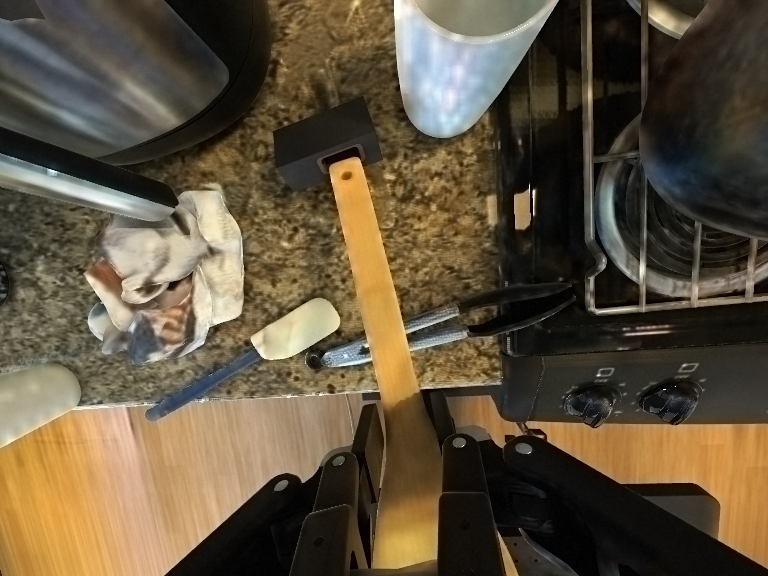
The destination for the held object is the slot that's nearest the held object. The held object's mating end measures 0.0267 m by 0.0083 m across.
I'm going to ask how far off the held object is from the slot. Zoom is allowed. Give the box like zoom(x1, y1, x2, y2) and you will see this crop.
zoom(250, 110, 420, 280)
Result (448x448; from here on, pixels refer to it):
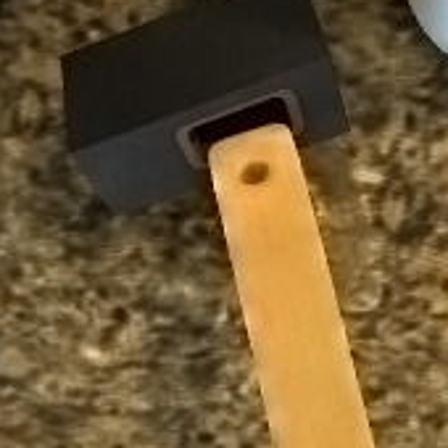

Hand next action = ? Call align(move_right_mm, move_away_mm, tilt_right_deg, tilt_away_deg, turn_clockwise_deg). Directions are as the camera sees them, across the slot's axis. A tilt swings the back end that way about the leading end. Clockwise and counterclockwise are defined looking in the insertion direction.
align(-1.7, -0.3, 0, -1, -2)

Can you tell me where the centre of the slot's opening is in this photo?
[241, 131]

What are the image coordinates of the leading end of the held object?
[248, 139]

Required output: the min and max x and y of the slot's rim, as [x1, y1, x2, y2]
[184, 93, 295, 165]

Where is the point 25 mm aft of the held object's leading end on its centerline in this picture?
[263, 197]

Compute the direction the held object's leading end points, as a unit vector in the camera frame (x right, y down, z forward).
[-0.23, -0.88, 0.41]

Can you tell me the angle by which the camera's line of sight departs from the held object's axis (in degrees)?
39

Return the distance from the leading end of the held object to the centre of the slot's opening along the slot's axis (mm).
4.2

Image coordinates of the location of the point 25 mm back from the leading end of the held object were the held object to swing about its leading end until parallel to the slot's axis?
[262, 196]
